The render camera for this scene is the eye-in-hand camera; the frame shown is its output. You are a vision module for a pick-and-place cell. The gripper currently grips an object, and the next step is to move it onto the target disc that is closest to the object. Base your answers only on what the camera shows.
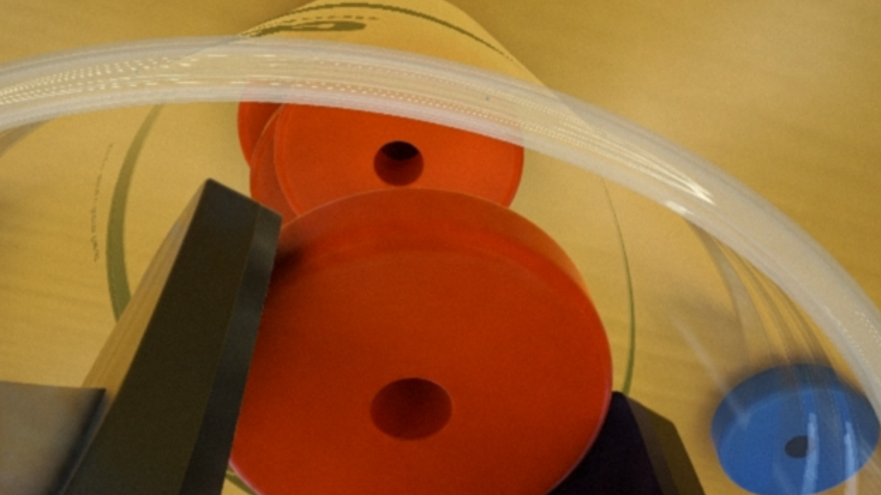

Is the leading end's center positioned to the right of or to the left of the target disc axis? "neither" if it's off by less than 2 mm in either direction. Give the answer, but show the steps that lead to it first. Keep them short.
Leading end at [407, 345], target disc at [398, 164]
Gap along the axis ≈ 42.0 mm
Pushed straight on, it lands at [415, 164]
Its miss has a component of 16.7 px to the right
Scale that way ≈ 6.67 px/mm
Offset = 16.7 / 6.67 = 2.5 mm
=> Right
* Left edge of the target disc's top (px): [272, 156]
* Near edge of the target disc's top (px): [405, 42]
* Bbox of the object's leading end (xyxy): [218, 180, 590, 477]
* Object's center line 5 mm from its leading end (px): [409, 379]
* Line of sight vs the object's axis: 39°
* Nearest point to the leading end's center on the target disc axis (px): [383, 345]
